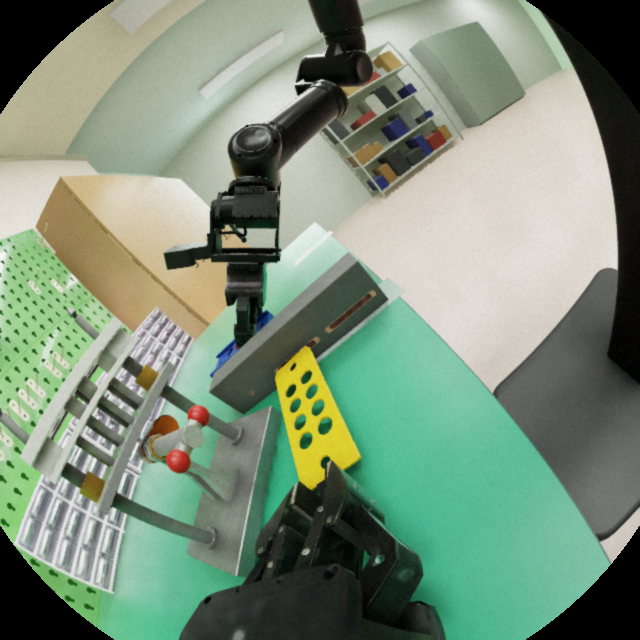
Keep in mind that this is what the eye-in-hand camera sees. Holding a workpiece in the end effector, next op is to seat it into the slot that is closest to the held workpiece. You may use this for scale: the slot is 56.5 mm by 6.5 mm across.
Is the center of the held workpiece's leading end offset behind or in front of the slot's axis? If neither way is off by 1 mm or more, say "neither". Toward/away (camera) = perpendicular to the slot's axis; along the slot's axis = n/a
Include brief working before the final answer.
Leading end at (291, 359), slot at (296, 356)
Gap along the axis ≈ 9.6 mm
Pushed straight in, it lands at (290, 354)
Its miss has a component of 1.9 px toward the viewer
Scale that way ≈ 0.72 px/mm
Offset = 1.9 / 0.72 = 2.6 mm
So: in front
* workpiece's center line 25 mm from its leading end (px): (295, 373)
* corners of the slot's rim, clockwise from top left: (277, 368), (313, 339), (316, 342), (281, 371)
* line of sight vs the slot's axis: 36°
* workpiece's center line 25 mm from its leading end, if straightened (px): (292, 374)
